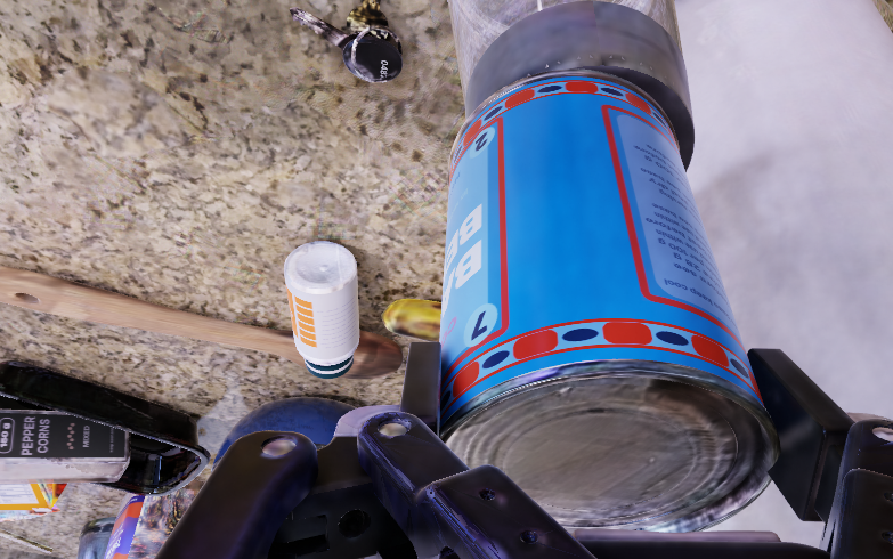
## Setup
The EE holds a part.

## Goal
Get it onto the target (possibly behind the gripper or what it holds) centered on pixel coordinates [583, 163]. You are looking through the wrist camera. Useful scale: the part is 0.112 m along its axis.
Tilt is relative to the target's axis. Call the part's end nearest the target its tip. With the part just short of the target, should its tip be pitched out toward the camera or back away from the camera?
Out toward the camera

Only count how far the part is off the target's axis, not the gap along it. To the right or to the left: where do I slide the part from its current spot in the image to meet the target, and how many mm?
To the right, 7.6 mm

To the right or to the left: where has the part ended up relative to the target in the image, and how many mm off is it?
To the left, 7.6 mm

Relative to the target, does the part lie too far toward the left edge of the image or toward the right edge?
It lies too far toward the left edge.
